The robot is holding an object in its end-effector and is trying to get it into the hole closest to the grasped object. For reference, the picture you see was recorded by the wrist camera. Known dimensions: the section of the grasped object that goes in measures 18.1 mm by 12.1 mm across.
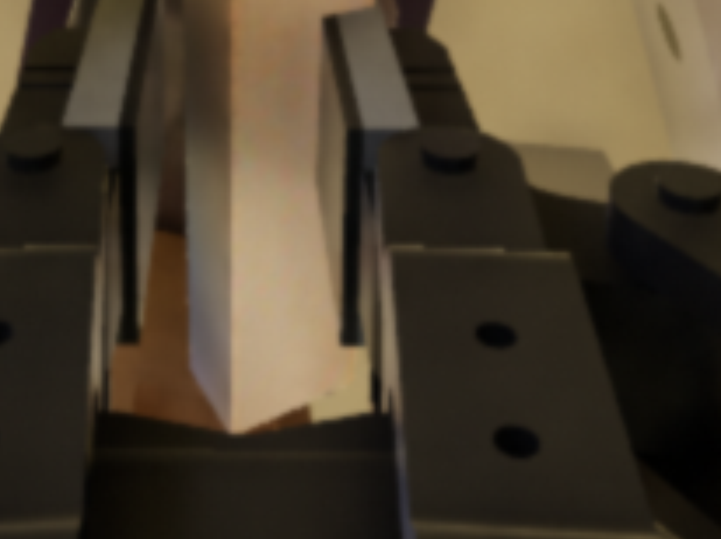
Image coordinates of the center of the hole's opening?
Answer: (206,432)

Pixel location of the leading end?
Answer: (271,376)

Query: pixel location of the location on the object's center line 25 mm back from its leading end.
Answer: (274,223)

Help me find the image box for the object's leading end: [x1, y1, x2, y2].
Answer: [187, 319, 356, 440]

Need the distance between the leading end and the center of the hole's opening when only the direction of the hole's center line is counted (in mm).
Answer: 5 mm

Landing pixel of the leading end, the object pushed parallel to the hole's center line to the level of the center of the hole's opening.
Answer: (260,408)

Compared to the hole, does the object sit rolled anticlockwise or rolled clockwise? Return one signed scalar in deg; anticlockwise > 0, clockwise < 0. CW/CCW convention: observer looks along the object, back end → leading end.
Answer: 27

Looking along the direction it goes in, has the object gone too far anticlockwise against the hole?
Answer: Yes

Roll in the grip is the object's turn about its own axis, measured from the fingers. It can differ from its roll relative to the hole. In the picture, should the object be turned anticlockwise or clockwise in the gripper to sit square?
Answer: clockwise

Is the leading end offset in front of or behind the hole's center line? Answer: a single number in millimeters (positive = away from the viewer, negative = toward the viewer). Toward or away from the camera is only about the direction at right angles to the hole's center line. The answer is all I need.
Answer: 8

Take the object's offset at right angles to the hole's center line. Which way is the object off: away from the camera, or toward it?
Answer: away

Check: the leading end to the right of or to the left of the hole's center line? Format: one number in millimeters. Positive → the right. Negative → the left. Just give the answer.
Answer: 5

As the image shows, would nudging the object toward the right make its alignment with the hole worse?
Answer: Yes

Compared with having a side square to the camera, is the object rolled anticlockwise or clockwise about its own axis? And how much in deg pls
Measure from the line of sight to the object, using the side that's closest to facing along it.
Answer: anticlockwise, 30 deg

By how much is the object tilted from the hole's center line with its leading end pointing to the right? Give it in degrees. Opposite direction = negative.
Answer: 13

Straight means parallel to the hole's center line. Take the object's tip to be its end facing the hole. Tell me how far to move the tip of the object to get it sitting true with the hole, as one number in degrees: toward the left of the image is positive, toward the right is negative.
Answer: 13°

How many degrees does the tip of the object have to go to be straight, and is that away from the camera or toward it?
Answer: 13°, toward the camera

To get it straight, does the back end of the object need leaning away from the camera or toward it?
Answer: Away from the camera
